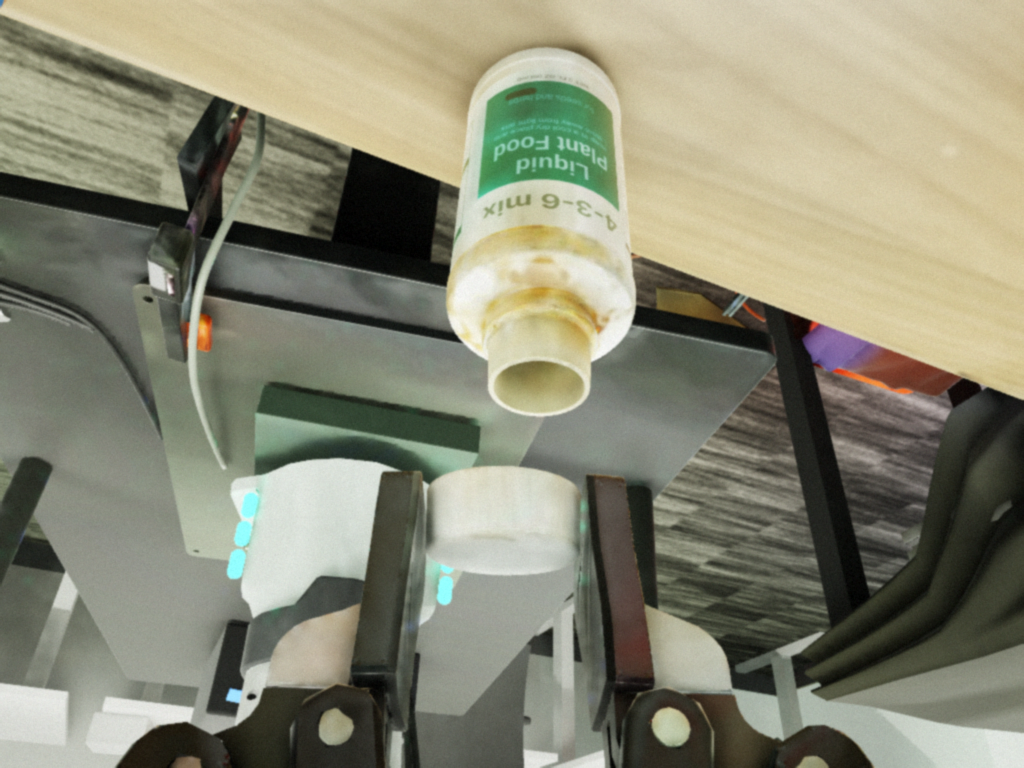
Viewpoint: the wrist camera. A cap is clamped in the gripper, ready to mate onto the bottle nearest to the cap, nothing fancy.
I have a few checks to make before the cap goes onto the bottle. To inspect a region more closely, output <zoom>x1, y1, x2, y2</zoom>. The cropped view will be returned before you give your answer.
<zoom>320, 220, 770, 670</zoom>
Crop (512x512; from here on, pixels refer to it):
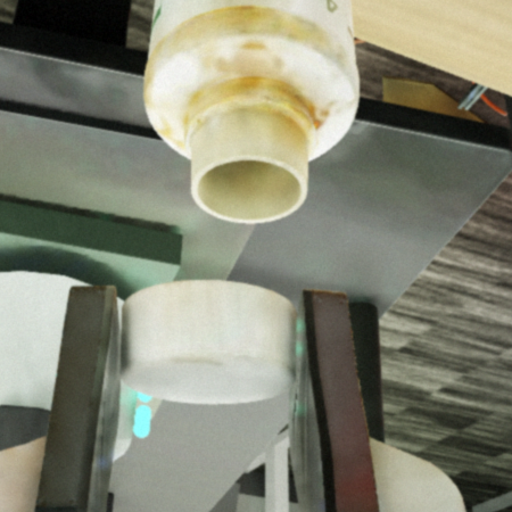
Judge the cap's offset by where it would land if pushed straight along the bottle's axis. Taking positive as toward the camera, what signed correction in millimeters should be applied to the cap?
-9.6 mm
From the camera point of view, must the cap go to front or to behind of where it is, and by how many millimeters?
To behind, 9.6 mm
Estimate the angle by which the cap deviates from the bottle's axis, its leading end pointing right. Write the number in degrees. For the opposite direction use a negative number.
-0.5
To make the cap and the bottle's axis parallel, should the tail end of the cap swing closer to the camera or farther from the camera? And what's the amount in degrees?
7.5 deg closer
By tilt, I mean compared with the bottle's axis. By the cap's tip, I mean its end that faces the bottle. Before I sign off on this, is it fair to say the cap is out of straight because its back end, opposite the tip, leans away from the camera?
Yes
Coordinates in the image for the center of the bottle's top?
(249, 192)
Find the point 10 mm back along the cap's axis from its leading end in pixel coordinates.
(207, 374)
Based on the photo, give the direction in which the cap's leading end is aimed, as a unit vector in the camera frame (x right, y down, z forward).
[0.02, -0.88, 0.47]
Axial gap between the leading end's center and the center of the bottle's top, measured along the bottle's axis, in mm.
29.5 mm
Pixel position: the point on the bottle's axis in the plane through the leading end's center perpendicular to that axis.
(247, 339)
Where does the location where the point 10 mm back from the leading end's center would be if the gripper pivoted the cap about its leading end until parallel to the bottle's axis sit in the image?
(206, 371)
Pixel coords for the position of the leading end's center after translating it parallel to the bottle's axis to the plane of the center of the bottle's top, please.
(215, 159)
